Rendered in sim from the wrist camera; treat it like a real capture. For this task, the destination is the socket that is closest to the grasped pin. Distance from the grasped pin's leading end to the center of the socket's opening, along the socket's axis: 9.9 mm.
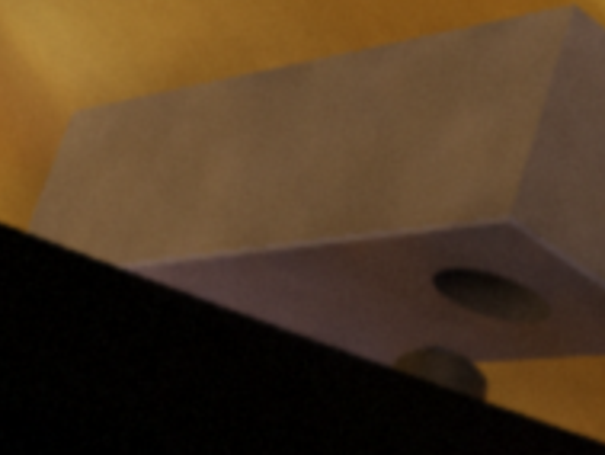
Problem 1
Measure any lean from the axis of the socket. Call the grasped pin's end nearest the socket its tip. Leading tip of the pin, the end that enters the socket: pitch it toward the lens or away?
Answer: Toward the lens
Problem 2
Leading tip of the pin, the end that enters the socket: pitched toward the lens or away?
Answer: Away
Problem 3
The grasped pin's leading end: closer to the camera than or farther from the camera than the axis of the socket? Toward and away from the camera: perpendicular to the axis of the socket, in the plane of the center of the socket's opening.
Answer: Closer
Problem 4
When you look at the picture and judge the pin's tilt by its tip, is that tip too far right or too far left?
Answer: The tip is too far left.
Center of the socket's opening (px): (491, 296)
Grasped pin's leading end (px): (442, 367)
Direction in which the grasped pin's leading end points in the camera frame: [0.22, -0.77, 0.60]
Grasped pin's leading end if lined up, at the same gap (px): (465, 382)
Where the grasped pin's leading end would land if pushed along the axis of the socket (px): (469, 280)
